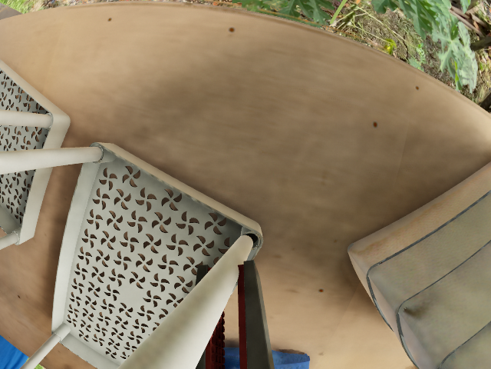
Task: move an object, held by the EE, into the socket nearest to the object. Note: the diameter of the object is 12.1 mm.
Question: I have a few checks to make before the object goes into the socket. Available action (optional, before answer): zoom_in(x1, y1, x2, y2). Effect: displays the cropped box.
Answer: zoom_in(190, 180, 290, 280)
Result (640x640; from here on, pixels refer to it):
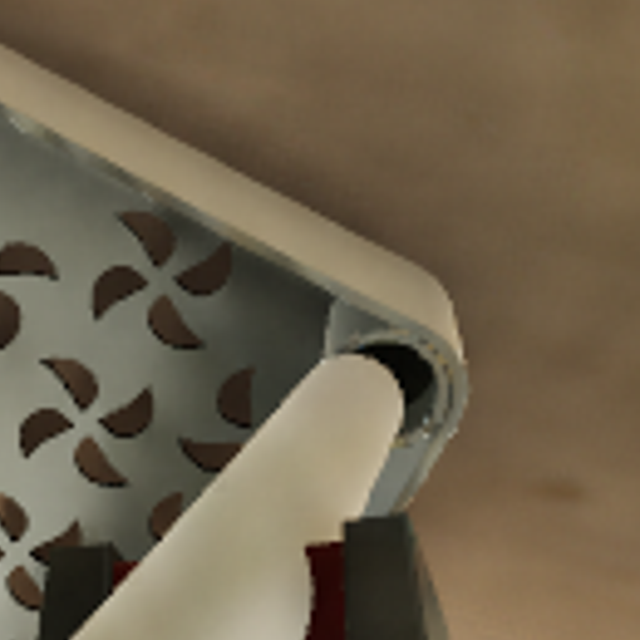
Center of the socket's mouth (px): (385, 390)
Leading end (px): (351, 405)
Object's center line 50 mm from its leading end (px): (285, 508)
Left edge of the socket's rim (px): (334, 387)
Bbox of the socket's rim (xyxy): [334, 343, 436, 437]
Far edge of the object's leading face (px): (347, 456)
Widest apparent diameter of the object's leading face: 105 px
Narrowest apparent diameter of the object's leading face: 101 px
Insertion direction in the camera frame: [0.03, -0.15, 0.99]
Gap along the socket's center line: 9.6 mm
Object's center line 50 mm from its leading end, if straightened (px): (333, 614)
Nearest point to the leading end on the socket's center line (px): (384, 420)
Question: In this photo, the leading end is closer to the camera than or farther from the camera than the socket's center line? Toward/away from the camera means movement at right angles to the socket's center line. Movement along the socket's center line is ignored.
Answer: Closer
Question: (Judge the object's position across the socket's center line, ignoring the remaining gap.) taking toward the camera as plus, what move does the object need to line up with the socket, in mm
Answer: -1.7 mm
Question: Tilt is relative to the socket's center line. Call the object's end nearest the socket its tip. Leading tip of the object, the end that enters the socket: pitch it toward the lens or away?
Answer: Toward the lens
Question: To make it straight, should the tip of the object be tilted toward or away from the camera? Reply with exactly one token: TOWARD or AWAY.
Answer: TOWARD
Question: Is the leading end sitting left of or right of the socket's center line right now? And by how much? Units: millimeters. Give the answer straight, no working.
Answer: Left, 3.9 mm
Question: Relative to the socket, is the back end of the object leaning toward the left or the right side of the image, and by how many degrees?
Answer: Toward the left side, 5 degrees
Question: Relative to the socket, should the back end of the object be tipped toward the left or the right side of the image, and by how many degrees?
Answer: Toward the right side, 5 degrees
